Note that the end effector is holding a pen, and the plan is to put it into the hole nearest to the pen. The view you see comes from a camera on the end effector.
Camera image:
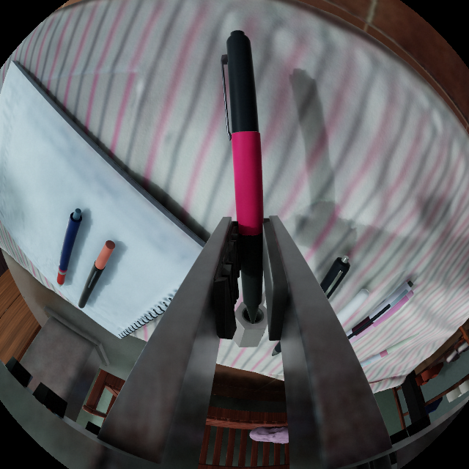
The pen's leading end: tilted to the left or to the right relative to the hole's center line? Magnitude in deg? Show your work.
Leading end at (252, 322)
50 mm back along its center line: (250, 237)
If it were straight, that would be at (275, 246)
The difference has a component of 27.1 px to the left
At about 2.52 px/mm, that's 27.1 / 2.52 = 10.8 mm
Its back end leans asin(10.8 / 50) = 12° that way, so its leading end points to the right
Answer: Right, 12 degrees
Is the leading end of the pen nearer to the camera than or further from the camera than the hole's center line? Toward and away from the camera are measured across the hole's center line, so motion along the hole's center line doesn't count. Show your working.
Leading end at (252, 322), hole at (252, 314)
Gap along the axis ≈ 2.1 mm
Pushed straight in, it lands at (252, 324)
Its miss has a component of 9.8 px nearer to the camera
Scale that way ≈ 1.4 px/mm
Offset = 9.8 / 1.4 = 7.0 mm
Answer: Nearer
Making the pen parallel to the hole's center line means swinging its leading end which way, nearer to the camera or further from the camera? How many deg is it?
Further, 5 degrees
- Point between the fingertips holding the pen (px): (250, 238)
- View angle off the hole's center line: 38 degrees
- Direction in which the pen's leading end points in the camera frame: [0.06, 0.93, 0.36]
